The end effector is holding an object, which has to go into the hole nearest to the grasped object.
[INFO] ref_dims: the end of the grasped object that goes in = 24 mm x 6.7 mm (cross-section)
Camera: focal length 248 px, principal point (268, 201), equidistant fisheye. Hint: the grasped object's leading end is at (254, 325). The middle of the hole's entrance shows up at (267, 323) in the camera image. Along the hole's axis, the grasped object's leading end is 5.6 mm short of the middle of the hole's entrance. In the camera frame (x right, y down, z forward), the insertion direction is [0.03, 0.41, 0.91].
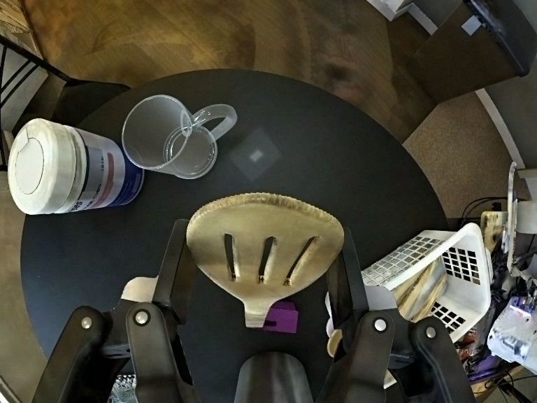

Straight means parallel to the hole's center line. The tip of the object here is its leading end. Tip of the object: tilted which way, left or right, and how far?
6.0° to the left
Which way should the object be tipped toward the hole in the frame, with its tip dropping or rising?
rising
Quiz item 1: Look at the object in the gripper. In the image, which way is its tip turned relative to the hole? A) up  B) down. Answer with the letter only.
B
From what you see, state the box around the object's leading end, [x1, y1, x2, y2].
[246, 322, 262, 327]
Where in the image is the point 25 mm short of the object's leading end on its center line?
(254, 323)
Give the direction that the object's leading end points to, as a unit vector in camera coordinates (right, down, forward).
[-0.08, 0.57, 0.82]
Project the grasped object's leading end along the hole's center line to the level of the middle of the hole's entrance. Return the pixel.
(254, 324)
